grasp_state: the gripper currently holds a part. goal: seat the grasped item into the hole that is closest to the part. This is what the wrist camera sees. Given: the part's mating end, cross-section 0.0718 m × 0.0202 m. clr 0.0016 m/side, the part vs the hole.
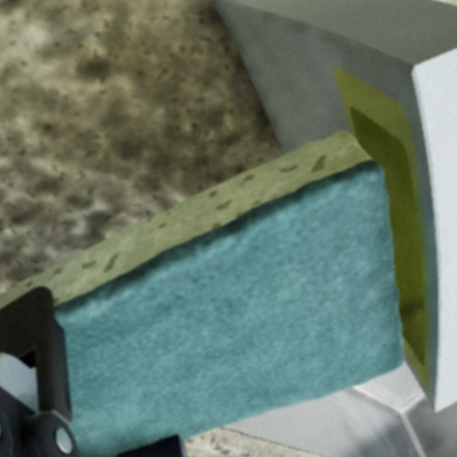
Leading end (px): (388, 259)
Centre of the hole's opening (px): (397, 252)
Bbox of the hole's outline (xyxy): [350, 106, 424, 364]
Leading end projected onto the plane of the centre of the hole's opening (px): (395, 256)
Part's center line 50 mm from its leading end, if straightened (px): (215, 344)
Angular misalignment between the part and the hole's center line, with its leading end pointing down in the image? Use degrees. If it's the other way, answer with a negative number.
+4
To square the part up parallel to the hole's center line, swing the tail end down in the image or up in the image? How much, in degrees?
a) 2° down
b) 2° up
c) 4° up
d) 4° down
d
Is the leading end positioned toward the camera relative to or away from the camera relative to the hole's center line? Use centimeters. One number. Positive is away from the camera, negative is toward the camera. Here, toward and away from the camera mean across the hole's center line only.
+0.33
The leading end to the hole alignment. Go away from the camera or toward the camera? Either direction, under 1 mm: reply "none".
Toward
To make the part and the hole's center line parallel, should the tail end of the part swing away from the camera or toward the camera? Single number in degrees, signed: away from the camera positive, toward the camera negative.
-4
